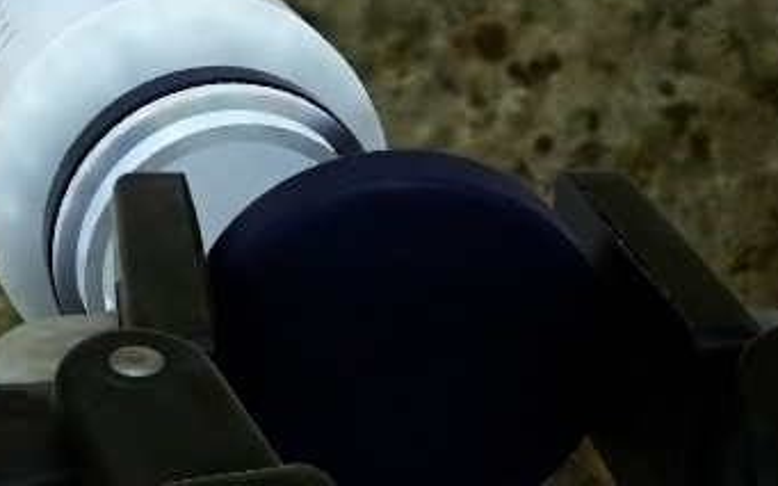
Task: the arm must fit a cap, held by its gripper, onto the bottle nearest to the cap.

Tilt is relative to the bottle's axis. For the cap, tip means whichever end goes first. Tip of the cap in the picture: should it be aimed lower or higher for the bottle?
lower
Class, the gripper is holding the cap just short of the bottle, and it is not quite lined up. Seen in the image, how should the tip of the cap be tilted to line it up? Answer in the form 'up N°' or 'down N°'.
down 8°
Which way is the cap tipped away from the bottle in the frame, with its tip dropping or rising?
rising
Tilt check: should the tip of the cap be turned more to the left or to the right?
left
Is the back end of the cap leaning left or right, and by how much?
Left, 8°
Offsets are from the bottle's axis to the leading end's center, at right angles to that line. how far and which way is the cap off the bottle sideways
8.7 mm right
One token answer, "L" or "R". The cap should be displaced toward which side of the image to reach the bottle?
L
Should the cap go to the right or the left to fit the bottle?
It should go to the left.
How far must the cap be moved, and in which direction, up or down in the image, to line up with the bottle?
3.1 mm down
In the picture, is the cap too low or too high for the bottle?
It's too high in the picture.
